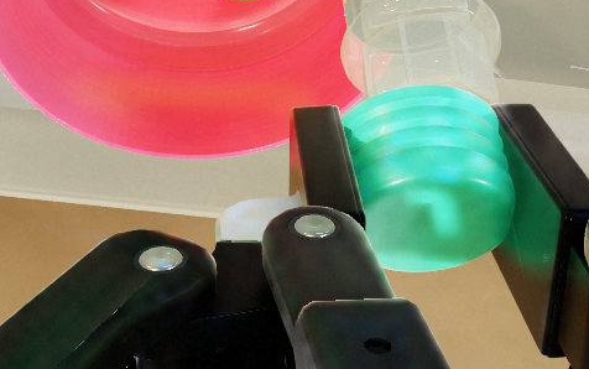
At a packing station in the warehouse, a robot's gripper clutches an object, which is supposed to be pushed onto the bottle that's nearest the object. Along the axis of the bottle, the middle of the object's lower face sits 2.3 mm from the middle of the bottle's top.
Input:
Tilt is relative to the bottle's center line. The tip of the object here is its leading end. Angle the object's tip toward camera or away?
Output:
away
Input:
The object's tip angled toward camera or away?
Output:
toward
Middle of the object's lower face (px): (413, 137)
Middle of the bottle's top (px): (433, 120)
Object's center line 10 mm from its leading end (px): (422, 190)
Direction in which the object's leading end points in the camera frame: [-0.01, -0.78, 0.63]
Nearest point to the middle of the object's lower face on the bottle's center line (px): (435, 131)
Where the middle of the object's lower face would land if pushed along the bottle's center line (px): (411, 126)
